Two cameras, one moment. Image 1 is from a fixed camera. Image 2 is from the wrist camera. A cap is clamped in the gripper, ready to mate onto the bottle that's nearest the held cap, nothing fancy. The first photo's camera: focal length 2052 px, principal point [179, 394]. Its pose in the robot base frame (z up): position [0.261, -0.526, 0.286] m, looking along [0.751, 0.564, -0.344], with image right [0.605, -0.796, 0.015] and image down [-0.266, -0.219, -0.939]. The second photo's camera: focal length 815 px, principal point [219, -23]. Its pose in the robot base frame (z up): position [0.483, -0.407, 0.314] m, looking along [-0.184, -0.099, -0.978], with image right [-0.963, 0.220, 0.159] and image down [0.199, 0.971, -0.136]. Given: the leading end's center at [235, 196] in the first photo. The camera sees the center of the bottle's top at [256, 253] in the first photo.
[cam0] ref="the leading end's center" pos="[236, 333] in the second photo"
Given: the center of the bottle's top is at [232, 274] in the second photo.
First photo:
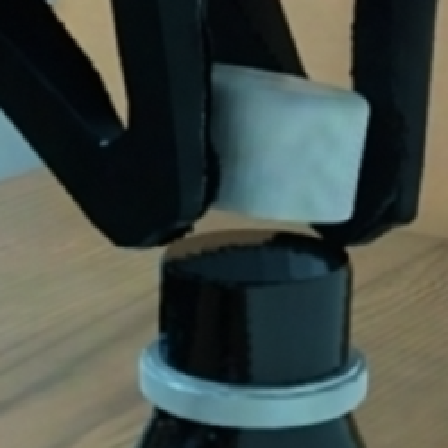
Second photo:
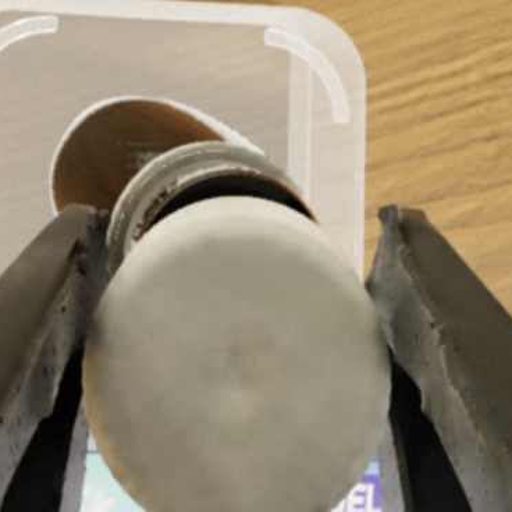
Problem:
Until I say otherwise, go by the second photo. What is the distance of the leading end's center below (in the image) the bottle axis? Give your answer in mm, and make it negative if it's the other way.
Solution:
+5.1

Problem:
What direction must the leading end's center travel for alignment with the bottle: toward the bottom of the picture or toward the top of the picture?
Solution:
Up

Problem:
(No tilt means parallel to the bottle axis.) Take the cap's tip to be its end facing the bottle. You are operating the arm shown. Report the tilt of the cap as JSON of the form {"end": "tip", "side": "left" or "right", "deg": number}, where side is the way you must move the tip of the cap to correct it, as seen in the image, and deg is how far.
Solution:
{"end": "tip", "side": "left", "deg": 11}
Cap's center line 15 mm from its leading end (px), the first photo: [255, 82]
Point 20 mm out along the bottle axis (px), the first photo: [261, 100]
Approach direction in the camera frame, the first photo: [-0.01, 0.94, 0.34]
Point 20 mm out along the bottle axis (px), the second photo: [268, 319]
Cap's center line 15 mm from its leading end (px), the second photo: [235, 377]
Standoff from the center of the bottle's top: 6.4 mm
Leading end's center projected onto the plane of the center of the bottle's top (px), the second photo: [227, 318]
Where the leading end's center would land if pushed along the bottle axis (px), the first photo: [234, 244]

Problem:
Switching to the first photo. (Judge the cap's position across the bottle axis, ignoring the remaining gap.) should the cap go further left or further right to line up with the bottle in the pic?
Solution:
further right

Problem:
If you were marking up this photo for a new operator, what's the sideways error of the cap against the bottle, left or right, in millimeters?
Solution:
Left, 2.9 mm
